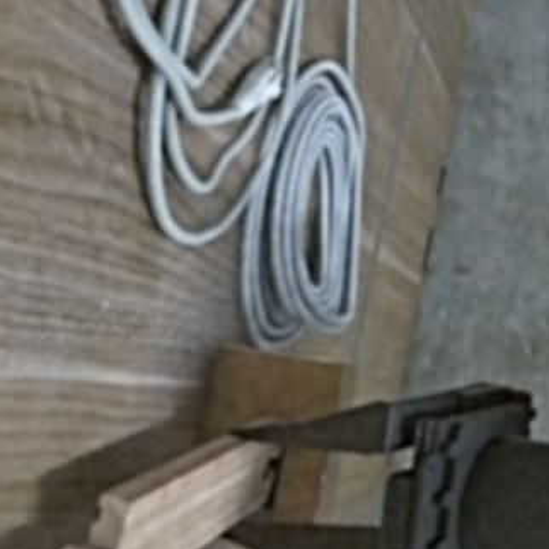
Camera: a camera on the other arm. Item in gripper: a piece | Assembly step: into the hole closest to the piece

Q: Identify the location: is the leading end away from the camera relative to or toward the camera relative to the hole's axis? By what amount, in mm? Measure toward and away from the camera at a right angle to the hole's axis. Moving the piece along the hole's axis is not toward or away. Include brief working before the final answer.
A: Leading end at (266, 458), hole at (266, 470)
Gap along the axis ≈ 7.7 mm
Pushed straight in, it lands at (271, 456)
Its miss has a component of 8.0 px toward the camera
Scale that way ≈ 2.2 px/mm
Offset = 8.0 / 2.2 = 3.6 mm
So: 3.6 mm toward
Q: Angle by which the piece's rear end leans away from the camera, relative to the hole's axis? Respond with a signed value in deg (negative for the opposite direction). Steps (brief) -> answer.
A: Leading end at (266, 458)
50 mm back along its center line: (222, 483)
If it were straight, that would be at (230, 469)
The difference has a component of 11.7 px away from the camera
At about 2.49 px/mm, that's 11.7 / 2.49 = 4.7 mm
Its rear end leans asin(4.7 / 50) = 5° that way, so its leading end points toward the camera
So: 5
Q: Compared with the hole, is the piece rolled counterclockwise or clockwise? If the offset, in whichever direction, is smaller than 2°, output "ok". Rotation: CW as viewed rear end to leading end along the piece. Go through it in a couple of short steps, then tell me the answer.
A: Across its leading end, its midline runs from (254, 454) to (278, 461)
Matched to the hole, that would run from (254, 456) to (278, 460)
So it's rolled about 7° clockwise
So: Clockwise
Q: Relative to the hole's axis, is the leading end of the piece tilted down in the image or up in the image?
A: Up
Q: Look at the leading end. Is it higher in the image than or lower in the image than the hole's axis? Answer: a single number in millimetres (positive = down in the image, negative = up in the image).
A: -5.3
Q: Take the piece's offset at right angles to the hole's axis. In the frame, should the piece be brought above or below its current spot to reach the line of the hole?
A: Below
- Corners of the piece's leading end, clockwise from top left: (266, 414), (290, 421), (266, 502), (242, 495)
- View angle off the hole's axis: 17°
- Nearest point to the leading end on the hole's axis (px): (261, 471)
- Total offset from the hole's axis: 6.4 mm
